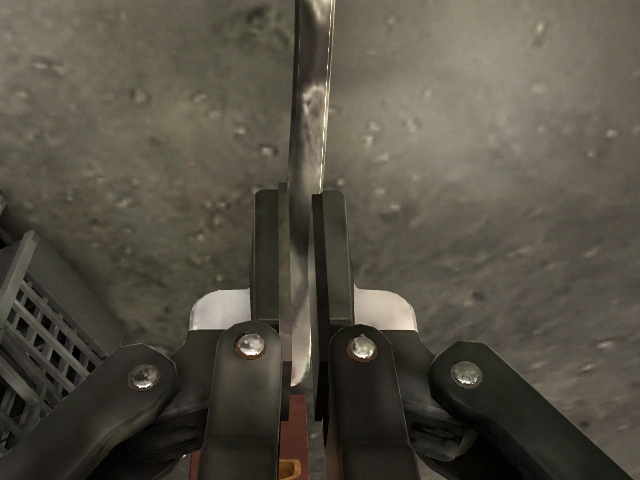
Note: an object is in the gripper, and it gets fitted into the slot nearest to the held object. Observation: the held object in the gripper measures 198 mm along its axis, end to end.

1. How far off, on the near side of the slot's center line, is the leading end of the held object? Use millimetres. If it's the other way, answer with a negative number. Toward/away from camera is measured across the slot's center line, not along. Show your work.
Leading end at [288, 383], slot at [267, 471]
Gap along the axis ≈ 33.9 mm
Pushed straight in, it lands at [284, 456]
Its miss has a component of 14.9 px to the far side
Scale that way ≈ 2.54 px/mm
Offset = 14.9 / 2.54 = 5.9 mm
=> -5.9
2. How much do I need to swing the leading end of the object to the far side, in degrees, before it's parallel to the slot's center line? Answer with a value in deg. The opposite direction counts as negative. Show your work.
If it were straight, the object would be seen about 44° from end-on
It's seen about 31° from end-on
Its rear end leans 44 - 31 = 13° to the near side, so its leading end points to the far side
=> -13
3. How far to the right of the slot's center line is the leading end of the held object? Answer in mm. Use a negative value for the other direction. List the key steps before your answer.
Leading end at [288, 383], slot at [267, 471]
Gap along the axis ≈ 33.9 mm
Pushed straight in, it lands at [284, 456]
Its miss has a component of 16.2 px right
Scale that way ≈ 3.09 px/mm
Offset = 16.2 / 3.09 = 5.2 mm
=> +5.2
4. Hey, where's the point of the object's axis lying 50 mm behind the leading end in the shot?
[295, 278]
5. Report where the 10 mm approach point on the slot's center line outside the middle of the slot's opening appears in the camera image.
[268, 450]
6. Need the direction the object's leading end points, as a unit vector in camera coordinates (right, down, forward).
[-0.06, 0.67, 0.74]
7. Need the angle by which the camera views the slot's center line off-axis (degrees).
37°
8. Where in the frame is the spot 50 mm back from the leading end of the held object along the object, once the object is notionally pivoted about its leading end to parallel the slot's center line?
[296, 250]
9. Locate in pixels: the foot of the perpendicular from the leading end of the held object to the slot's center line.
[270, 397]
